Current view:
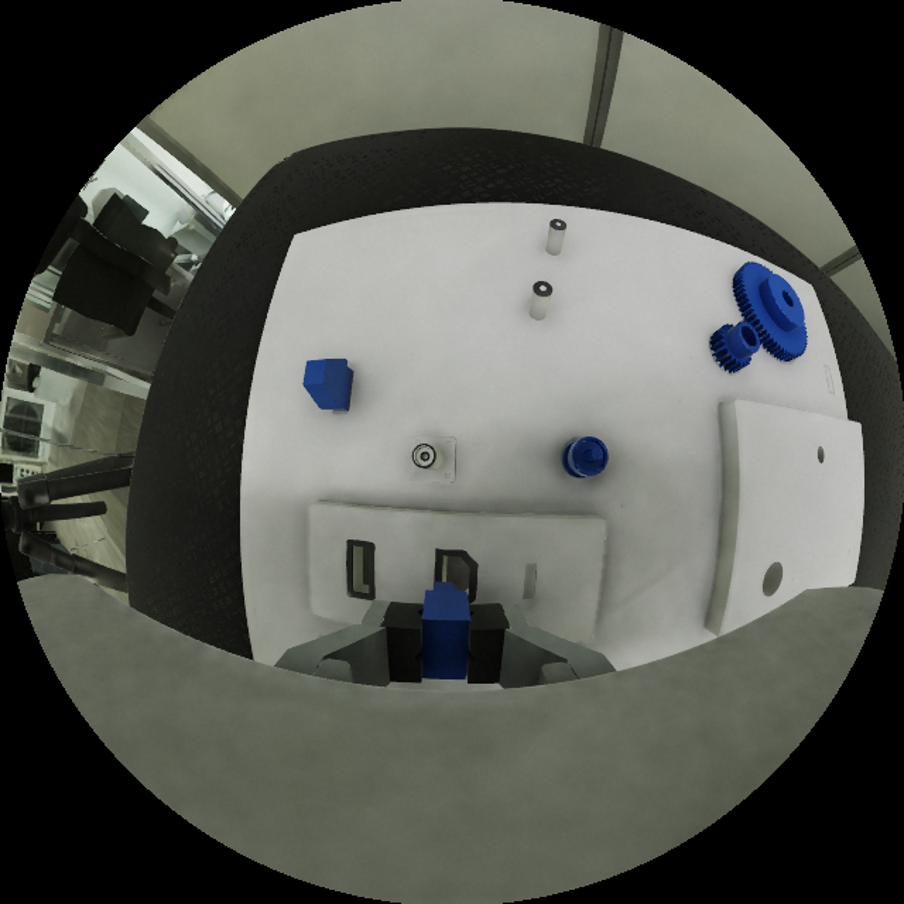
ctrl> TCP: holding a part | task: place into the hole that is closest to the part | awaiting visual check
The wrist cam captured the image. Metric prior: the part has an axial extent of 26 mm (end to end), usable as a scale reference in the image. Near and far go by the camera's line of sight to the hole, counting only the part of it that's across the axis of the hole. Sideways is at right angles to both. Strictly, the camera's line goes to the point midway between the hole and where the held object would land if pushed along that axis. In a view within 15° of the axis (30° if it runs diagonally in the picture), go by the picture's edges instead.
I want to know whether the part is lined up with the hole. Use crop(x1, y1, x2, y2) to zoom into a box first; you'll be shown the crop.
crop(380, 520, 560, 700)
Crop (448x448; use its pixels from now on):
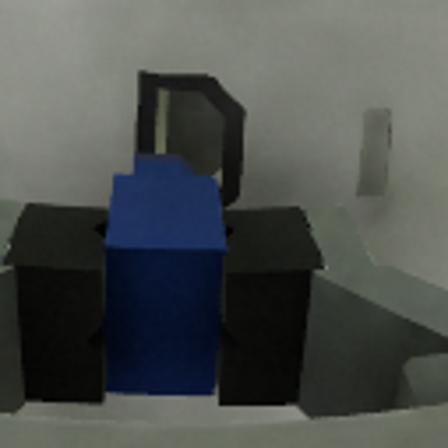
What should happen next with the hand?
Swing the part's rear end 11 degrees to the left and 5 degrees nearer to the camera, pivoting on its leading end. Move the part 4.8 mm nearer to the camera. Then slide it straight in.
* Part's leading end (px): (162, 207)
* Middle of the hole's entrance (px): (188, 150)
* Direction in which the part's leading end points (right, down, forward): [-0.02, -0.05, 1.00]
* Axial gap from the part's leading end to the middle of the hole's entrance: 12.1 mm
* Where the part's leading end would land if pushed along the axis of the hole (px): (175, 177)
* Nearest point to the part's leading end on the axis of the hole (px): (176, 177)
